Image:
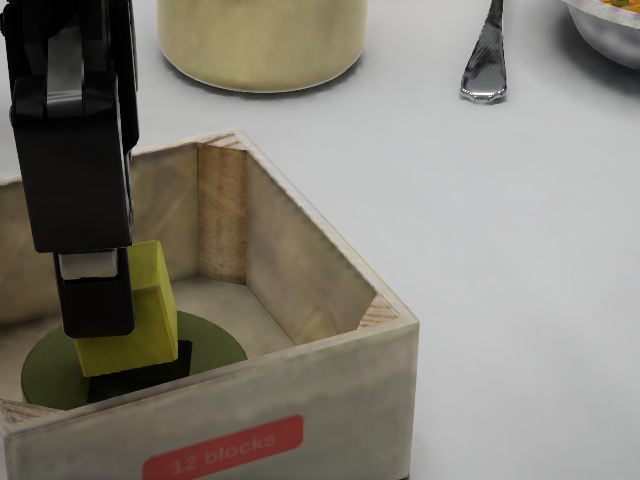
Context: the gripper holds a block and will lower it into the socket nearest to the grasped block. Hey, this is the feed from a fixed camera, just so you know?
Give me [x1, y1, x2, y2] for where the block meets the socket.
[20, 250, 250, 480]
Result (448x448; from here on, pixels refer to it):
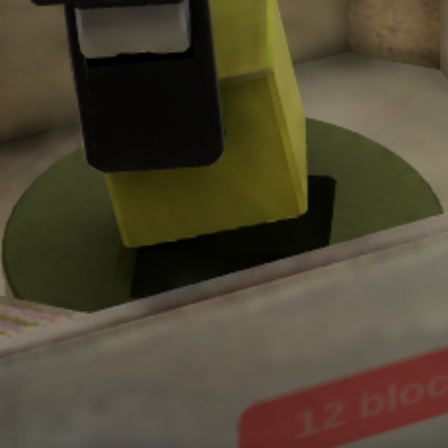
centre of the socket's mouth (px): x=225, y=235
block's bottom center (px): x=217, y=184
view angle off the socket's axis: 53°
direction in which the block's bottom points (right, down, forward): [0.17, 0.85, 0.50]
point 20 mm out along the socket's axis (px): x=222, y=136
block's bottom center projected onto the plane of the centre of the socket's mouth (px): x=219, y=231
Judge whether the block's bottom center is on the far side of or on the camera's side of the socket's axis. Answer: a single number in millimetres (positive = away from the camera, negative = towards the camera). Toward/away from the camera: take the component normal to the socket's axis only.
1.2
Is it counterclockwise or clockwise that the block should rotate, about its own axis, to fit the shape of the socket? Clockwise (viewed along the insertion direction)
clockwise
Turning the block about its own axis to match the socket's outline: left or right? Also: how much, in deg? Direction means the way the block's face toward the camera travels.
left, 5°
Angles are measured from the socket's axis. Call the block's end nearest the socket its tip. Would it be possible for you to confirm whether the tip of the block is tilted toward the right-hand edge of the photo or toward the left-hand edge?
It is tilted toward the right-hand edge.
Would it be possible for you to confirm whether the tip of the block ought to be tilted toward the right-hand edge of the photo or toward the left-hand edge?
It ought to be tilted toward the left-hand edge.
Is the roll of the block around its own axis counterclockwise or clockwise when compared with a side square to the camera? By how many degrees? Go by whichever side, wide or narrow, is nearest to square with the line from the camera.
clockwise, 8°
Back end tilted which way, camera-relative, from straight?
Away from the camera.
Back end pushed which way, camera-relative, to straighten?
Toward the camera.
